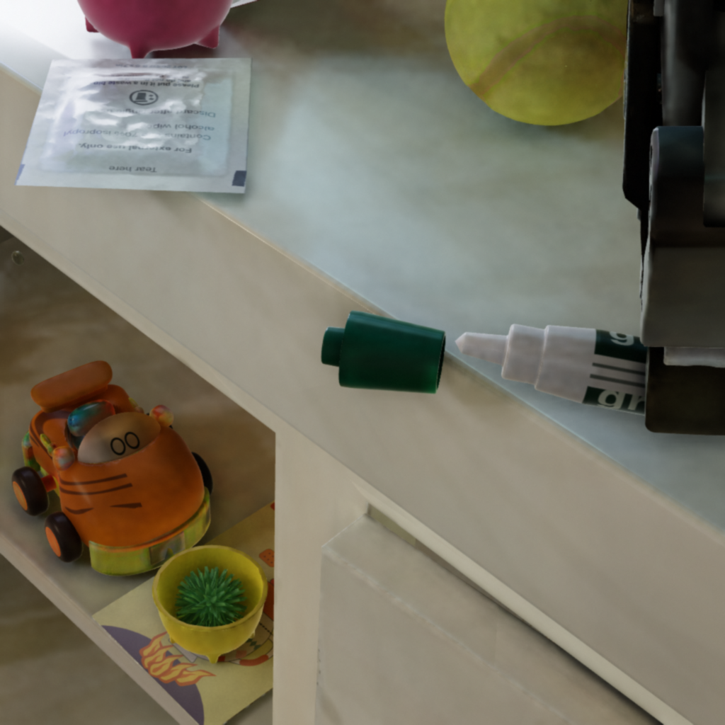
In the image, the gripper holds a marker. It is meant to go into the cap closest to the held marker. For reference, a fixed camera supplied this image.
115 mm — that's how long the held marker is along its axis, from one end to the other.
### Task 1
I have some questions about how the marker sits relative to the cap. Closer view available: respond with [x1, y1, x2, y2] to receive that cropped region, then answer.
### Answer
[360, 220, 580, 440]
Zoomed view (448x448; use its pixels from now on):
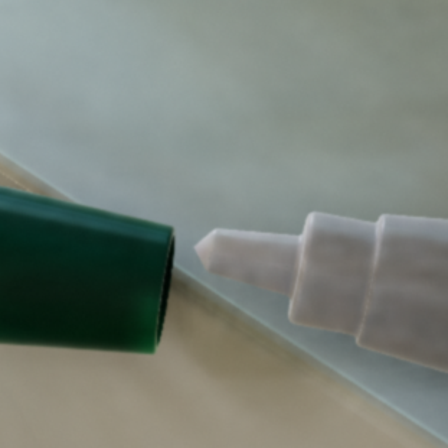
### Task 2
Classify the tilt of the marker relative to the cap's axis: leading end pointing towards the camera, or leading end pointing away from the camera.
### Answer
towards
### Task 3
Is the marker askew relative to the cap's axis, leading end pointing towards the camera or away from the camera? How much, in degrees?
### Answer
towards, 4°
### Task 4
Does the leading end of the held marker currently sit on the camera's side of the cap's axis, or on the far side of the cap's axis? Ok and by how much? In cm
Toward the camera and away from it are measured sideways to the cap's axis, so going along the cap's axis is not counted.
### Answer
Hard to tell from this view: probably between 1.80 cm to the camera's side and 0.70 cm to the camera's side. A closer look or another angle would help.
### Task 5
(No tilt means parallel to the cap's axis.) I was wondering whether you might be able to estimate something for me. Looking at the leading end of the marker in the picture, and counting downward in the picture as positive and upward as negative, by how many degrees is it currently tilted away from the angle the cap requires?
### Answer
-2°
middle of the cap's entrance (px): x=165, y=290
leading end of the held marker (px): x=193, y=246
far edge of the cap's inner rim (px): x=169, y=290
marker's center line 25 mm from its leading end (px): x=411, y=288
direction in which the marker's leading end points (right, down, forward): [-0.98, -0.19, 0.06]
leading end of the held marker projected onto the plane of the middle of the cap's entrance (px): x=168, y=243
